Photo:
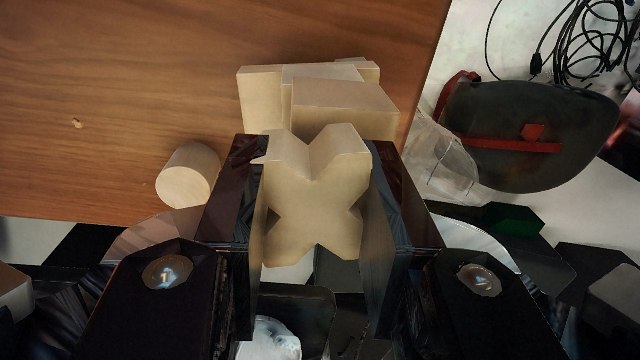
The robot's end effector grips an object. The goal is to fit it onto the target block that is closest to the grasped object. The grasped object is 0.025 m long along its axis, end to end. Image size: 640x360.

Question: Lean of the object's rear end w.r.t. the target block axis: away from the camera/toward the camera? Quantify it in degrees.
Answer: toward, 9 degrees
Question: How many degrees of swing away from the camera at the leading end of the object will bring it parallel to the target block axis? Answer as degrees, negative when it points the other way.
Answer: -9
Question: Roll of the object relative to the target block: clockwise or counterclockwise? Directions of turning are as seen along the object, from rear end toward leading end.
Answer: counterclockwise
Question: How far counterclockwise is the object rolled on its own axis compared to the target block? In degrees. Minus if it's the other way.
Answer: 9
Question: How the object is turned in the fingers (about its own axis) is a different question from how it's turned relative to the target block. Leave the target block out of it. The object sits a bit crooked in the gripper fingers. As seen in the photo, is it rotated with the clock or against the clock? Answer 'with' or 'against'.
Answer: against
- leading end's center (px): [310, 169]
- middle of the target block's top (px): [341, 157]
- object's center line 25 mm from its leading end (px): [314, 213]
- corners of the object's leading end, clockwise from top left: [259, 130], [352, 121], [355, 205], [272, 213]
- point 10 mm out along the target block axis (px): [346, 175]
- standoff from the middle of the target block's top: 0.5 cm
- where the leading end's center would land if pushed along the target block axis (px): [309, 160]
